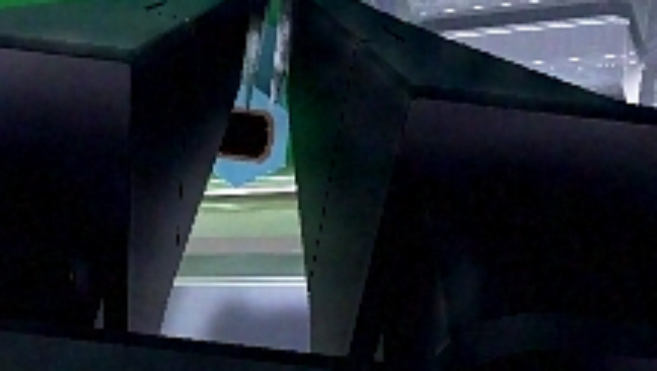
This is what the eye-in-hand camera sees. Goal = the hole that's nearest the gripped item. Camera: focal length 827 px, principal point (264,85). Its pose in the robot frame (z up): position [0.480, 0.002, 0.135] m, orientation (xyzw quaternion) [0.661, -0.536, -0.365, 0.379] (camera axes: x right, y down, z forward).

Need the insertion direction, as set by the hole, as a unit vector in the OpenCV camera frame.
[-0.01, 0.03, 1.00]
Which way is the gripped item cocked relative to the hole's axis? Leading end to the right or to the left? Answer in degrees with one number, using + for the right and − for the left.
-1.7
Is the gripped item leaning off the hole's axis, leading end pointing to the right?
No
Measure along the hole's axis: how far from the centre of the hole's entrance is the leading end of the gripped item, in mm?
Unclear from nearly end-on: roughly 0 to 19 mm. A side view would settle it.
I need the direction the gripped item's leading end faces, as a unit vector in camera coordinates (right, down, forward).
[-0.04, 0.28, 0.96]
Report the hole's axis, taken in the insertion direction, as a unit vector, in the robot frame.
[-0.90, -0.10, -0.42]
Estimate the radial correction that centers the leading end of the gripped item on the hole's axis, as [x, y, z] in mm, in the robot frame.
[-3.4, 3.5, 6.4]
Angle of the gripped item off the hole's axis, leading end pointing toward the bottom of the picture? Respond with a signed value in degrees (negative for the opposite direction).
+14.9
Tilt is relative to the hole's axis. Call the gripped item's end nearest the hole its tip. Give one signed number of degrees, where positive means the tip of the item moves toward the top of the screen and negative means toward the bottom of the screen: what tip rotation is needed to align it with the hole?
14.9
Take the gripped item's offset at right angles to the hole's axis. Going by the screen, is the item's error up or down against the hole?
The error is up on the screen.
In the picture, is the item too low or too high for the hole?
It's too high in the picture.
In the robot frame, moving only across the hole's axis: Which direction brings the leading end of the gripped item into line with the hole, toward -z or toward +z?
+z
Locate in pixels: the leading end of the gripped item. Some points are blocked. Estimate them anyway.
(259,108)
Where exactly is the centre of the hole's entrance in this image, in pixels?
(241,134)
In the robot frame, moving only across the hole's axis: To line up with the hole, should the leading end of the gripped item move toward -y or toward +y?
+y
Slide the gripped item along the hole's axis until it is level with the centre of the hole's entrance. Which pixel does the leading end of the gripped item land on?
(258,108)
